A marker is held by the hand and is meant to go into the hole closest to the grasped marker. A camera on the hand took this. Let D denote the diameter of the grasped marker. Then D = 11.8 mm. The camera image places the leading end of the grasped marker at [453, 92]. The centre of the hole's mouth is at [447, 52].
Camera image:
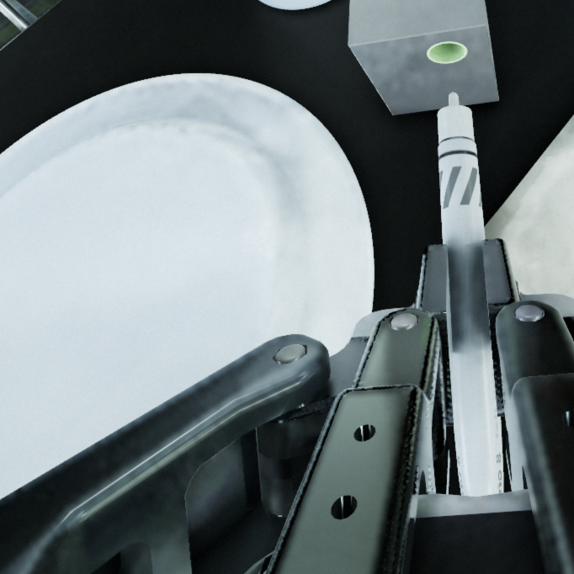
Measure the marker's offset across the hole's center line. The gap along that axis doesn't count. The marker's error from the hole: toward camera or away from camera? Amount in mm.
Toward camera, 3 mm.
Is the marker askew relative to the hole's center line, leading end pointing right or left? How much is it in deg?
1° right
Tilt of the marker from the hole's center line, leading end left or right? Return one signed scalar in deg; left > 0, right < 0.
-1
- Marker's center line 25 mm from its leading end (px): [458, 166]
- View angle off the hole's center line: 58°
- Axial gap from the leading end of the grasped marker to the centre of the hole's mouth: 17 mm
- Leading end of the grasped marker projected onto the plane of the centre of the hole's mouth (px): [449, 48]
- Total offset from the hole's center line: 3 mm
